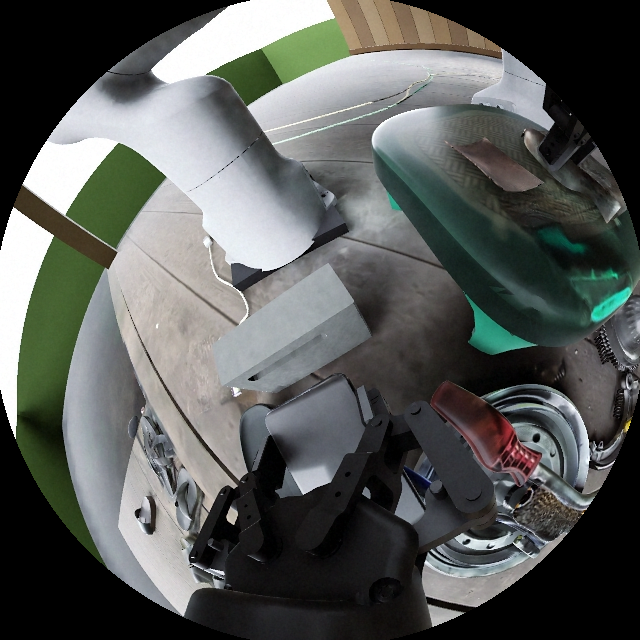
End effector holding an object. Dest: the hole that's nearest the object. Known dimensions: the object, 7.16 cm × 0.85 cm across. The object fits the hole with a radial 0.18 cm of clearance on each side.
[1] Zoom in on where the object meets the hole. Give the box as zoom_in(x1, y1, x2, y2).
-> zoom_in(140, 230, 400, 490)
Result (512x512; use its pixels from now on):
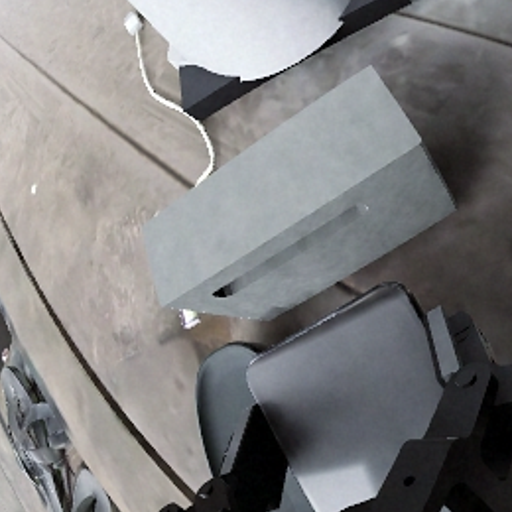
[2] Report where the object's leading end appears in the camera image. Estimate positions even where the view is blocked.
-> [315, 322]
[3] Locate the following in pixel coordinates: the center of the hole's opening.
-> [286, 255]
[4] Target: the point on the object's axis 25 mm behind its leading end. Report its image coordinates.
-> [347, 384]
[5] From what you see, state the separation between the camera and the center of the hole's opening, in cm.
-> 17.8 cm
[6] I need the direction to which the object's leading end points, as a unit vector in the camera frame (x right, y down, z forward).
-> [-0.47, -0.78, 0.41]
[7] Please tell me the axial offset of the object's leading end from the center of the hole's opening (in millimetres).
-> 31.7 mm
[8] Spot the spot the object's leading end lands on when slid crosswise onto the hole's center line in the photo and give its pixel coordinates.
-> [317, 326]
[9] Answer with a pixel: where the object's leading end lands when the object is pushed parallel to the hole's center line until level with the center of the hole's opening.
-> [283, 248]
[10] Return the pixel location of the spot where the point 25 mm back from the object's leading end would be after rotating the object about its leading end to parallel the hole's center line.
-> [344, 385]
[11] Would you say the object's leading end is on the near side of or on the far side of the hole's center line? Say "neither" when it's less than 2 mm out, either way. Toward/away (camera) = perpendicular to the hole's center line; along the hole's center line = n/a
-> near side
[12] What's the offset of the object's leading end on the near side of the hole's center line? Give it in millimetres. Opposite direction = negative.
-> 7.4
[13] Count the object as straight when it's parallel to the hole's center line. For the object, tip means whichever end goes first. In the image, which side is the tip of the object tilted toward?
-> Left
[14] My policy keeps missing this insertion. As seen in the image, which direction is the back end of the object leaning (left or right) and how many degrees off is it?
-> Right, 3.0 degrees
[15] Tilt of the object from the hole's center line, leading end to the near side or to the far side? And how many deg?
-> near side, 3.3°
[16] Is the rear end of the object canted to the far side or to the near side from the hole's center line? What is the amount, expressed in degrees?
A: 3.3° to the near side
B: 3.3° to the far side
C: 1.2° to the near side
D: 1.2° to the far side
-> B
